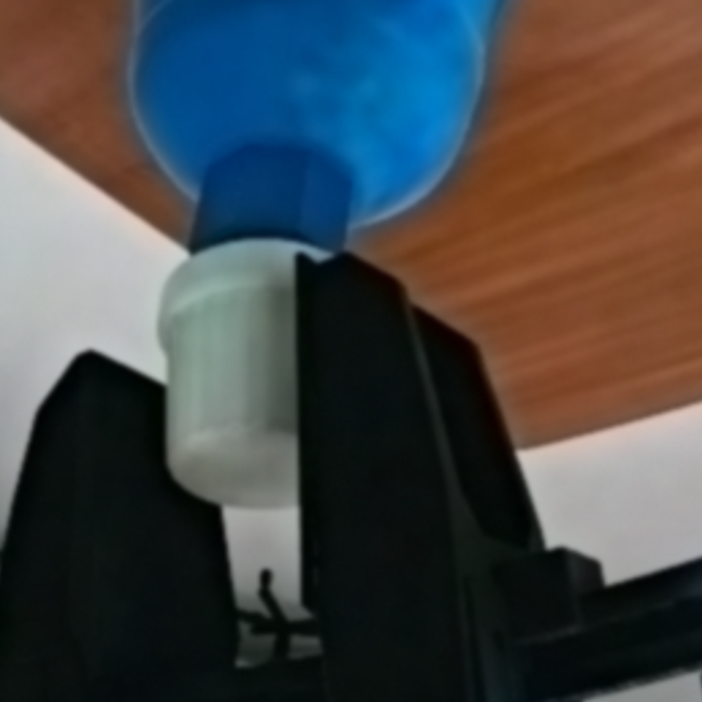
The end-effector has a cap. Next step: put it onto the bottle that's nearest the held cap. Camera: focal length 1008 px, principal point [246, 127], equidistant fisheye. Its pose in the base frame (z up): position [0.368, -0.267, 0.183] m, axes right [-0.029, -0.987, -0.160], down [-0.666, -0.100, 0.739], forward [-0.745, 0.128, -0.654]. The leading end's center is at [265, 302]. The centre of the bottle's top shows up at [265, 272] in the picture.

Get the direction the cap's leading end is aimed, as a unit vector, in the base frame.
[-0.09, 0.13, -0.99]
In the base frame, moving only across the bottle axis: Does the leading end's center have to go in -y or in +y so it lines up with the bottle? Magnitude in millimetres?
+y, 0.6 mm
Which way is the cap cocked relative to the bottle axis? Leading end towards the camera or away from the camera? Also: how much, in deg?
Away, 6 degrees
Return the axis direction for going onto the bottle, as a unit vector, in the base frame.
[0.00, 0.00, -1.00]
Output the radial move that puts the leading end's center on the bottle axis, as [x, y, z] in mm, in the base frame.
[0.2, 0.6, 0.0]
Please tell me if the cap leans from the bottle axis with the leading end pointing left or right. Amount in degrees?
Left, 7 degrees
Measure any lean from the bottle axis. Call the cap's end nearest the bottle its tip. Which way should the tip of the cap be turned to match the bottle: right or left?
Right
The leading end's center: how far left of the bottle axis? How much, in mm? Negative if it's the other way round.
-0.6
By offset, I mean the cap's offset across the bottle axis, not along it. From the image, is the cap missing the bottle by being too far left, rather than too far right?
No
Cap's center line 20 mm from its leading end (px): [261, 445]
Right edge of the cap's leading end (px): [368, 310]
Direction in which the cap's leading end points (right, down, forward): [0.03, -0.68, 0.73]
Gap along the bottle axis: 4.3 mm
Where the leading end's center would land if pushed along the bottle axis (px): [270, 274]
